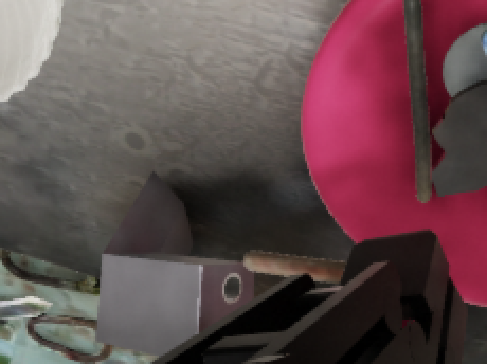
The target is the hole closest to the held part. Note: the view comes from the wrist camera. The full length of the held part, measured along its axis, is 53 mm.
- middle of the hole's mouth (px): (232, 288)
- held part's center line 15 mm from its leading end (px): (290, 265)
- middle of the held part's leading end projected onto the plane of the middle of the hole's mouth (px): (215, 256)

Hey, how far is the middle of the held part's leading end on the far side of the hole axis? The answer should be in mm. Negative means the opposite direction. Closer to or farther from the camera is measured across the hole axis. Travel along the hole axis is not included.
-9

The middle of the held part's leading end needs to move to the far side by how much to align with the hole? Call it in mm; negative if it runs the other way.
9

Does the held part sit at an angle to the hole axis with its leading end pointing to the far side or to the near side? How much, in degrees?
8.1° to the far side

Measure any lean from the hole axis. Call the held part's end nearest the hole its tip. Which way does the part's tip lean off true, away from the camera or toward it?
Away

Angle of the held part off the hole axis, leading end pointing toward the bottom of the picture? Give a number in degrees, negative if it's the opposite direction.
-1.2

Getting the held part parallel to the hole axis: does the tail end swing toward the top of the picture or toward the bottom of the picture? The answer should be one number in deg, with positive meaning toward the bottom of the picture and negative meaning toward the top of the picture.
-1.2
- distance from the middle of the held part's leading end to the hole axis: 12 mm
